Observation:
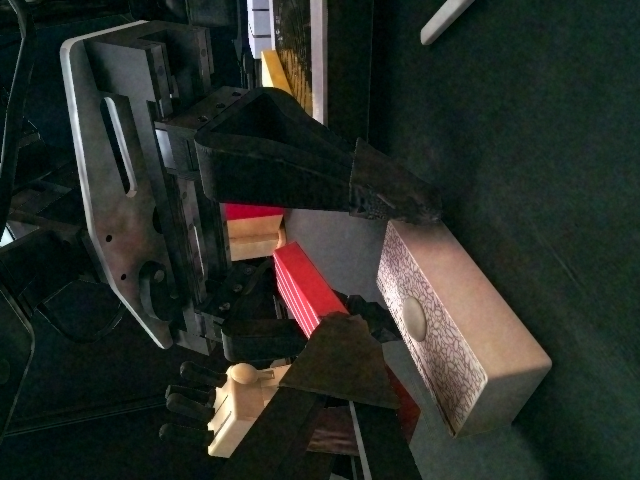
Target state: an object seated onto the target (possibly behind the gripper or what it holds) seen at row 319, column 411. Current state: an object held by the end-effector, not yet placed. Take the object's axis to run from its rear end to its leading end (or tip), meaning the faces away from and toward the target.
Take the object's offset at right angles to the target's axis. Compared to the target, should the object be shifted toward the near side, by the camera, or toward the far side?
Toward the near side, 3.4 mm.
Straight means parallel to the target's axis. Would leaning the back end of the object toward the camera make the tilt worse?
Yes
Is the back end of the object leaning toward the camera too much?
Yes
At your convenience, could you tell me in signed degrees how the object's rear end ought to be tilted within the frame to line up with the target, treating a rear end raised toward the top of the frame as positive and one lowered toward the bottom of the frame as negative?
+15°
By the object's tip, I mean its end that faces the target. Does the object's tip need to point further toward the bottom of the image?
Yes
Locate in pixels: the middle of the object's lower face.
(345, 330)
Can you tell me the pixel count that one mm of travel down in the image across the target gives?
2.9
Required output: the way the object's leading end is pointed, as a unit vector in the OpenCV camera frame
[0.87, -0.34, 0.35]
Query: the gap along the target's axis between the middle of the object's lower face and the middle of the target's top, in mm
23.0 mm
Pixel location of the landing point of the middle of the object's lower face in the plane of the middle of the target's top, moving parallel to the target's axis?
(407, 319)
